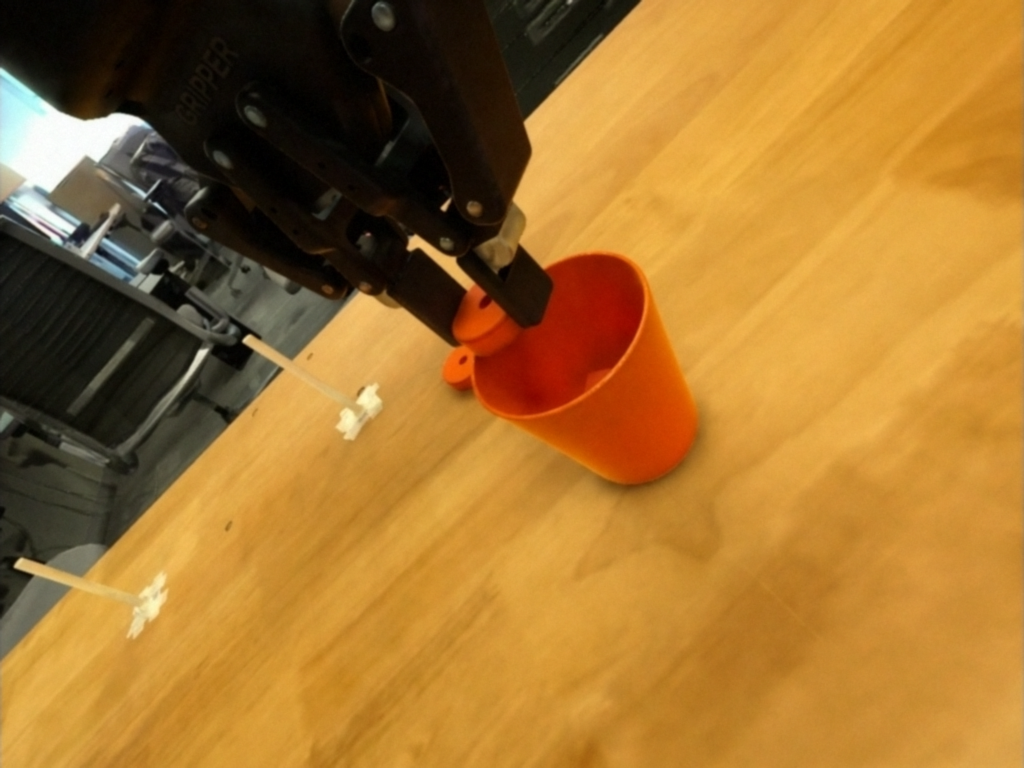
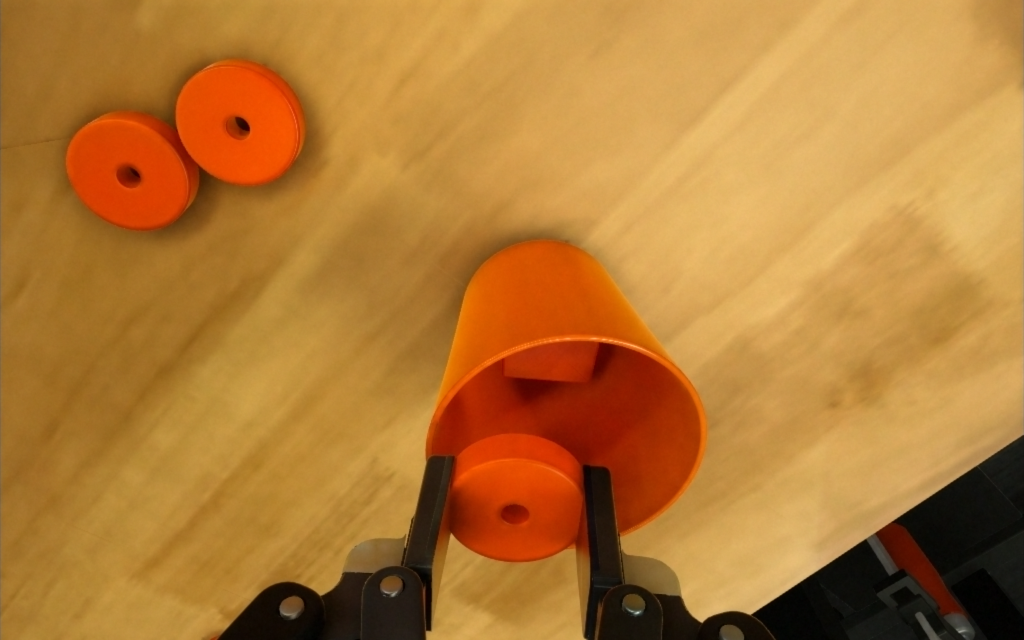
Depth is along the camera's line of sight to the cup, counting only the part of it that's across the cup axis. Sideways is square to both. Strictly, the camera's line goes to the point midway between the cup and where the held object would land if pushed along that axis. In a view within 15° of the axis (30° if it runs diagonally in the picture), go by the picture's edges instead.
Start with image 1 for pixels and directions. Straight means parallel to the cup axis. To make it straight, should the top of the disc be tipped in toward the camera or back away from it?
It should be tipped 3.6 degrees in toward the camera.

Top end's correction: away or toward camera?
toward

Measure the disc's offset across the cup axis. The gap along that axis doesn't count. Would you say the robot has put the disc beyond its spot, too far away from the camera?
Yes

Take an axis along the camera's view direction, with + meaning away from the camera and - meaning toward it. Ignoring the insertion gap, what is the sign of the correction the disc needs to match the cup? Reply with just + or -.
-

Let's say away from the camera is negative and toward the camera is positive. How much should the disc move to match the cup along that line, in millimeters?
+11.0 mm

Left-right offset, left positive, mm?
10.2 mm

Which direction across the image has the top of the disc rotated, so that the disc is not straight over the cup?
Left
